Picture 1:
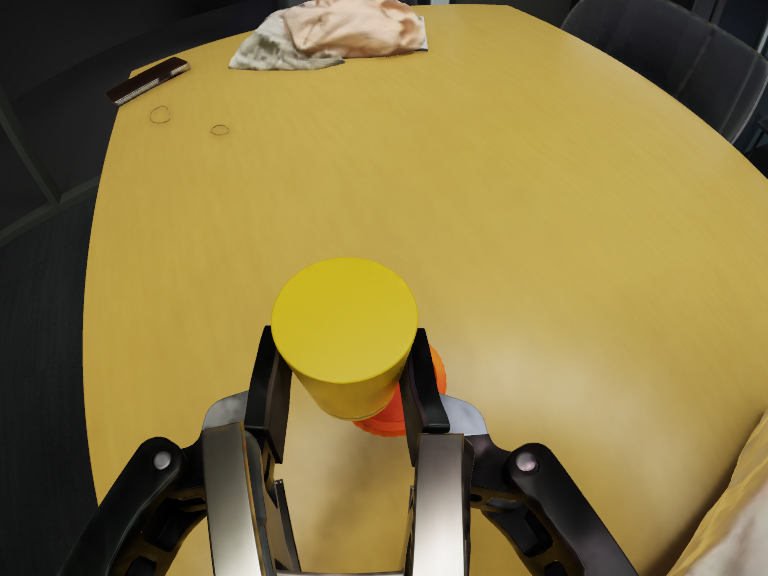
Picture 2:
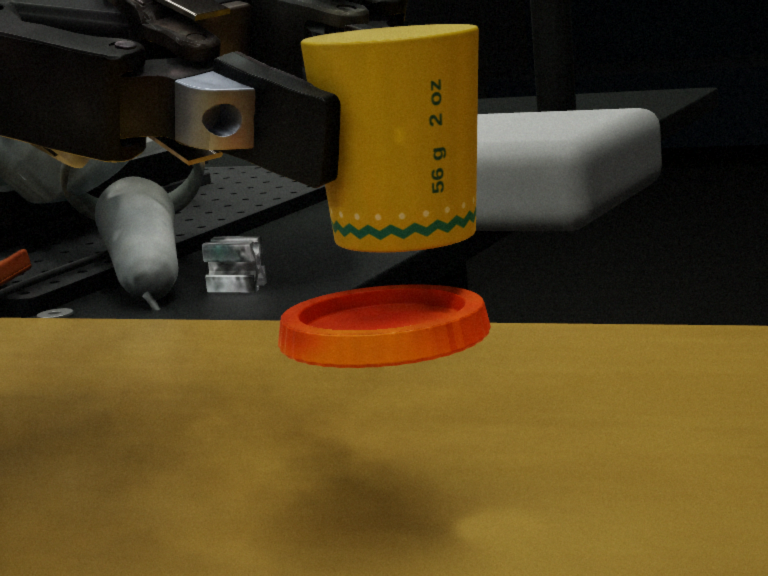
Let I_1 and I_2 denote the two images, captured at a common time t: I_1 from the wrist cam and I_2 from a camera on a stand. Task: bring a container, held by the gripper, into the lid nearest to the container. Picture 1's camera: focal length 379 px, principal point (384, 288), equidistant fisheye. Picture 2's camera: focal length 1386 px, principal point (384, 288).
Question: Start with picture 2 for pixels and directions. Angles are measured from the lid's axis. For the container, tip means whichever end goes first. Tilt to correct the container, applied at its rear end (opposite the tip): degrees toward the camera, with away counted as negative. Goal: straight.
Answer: -1.6°

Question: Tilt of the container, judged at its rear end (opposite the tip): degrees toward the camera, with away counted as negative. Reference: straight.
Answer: 1.6°

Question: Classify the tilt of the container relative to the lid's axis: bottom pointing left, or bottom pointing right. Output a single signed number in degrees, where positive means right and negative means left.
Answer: -0.3

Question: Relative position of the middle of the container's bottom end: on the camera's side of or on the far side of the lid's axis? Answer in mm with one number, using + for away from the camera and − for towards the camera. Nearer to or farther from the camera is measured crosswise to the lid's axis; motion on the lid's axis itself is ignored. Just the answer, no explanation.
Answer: 15.0

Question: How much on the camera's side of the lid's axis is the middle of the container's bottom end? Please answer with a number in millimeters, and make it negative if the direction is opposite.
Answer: -15.0
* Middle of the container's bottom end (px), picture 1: (352, 379)
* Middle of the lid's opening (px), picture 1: (391, 377)
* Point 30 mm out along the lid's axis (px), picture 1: (392, 347)
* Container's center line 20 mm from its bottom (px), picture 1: (349, 357)
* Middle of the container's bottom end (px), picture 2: (405, 236)
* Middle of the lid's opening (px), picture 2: (381, 307)
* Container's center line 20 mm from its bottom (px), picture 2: (398, 155)
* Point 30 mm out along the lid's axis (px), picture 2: (370, 181)
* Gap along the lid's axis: 13.7 mm
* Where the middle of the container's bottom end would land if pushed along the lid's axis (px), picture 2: (410, 291)
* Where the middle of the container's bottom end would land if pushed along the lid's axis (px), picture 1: (354, 390)

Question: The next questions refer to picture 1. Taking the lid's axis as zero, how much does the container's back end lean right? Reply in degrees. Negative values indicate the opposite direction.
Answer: 1.0

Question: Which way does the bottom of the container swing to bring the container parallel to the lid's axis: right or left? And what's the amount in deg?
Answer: 1.0° right
